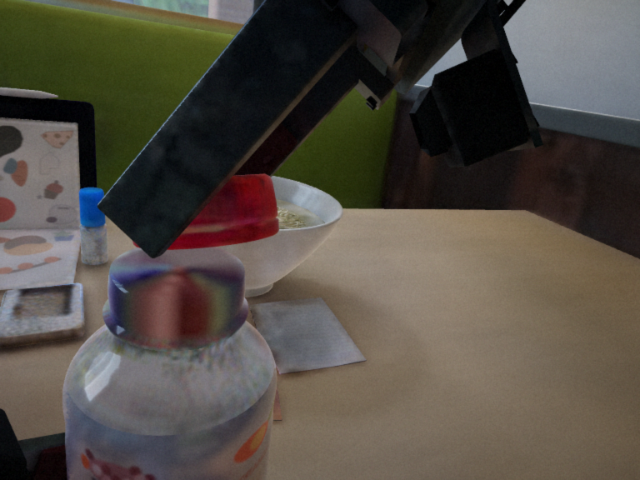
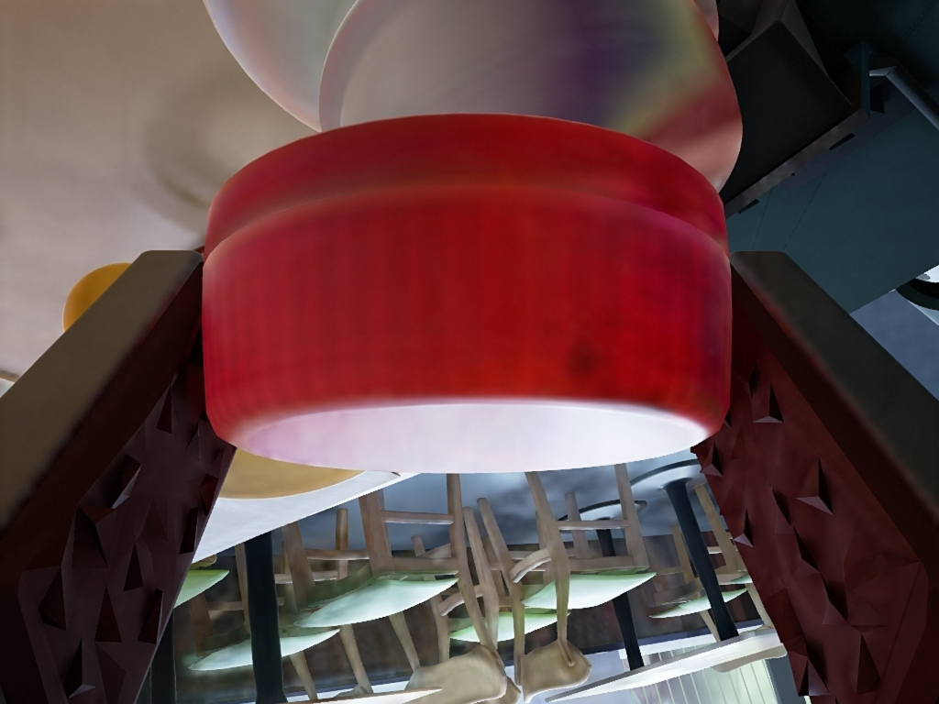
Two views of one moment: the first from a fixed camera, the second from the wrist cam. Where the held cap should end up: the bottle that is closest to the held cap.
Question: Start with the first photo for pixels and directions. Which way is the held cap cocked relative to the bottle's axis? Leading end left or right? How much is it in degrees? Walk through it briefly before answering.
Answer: Leading end at (208, 236)
10 mm back along its center line: (205, 202)
If it were straight, that would be at (210, 204)
The difference has a component of 5.0 px left
At about 3.6 px/mm, that's 5.0 / 3.6 = 1.4 mm
Its rear end leans asin(1.4 / 10) = 8° that way, so its leading end points right
Final answer: right, 8°
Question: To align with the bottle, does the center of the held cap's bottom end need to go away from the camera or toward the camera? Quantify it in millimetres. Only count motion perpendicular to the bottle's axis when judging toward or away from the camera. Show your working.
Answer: The first photo: leading end at (208, 236), bottle at (180, 266)
The second photo: leading end at (466, 241), bottle at (552, 197)
Let g be the gap along the axis, d the offset away from the first photo's camera, and s the offset to the right in the first photo
s ≈ 7.6 mm
In the first photo it looks 8.8 mm out along the axis: 0.9 g + 0.43 d - 0.01 s = 8.8
In the second photo it looks -7.8 mm across the axis (right is positive): -1.0 d - 0.07 s = -7.8
Solving: g = 6.4 mm, d = 7.3 mm
Final answer: toward, 7.3 mm
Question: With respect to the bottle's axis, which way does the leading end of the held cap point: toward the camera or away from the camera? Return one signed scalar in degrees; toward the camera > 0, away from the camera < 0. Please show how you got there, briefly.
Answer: If it were straight, the held cap would be seen about 68° from end-on
It's seen about 83° from end-on
Its rear end leans 83 - 68 = 15° away from the camera, so its leading end points toward the camera
Final answer: +15
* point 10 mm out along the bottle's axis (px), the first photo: (181, 233)
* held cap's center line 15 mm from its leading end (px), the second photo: (468, 419)
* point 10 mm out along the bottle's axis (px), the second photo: (581, 287)
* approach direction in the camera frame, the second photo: [-0.21, -0.87, 0.45]
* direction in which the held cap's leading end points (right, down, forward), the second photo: [-0.01, -0.97, 0.25]
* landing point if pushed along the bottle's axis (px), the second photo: (451, 181)
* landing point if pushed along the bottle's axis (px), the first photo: (207, 256)
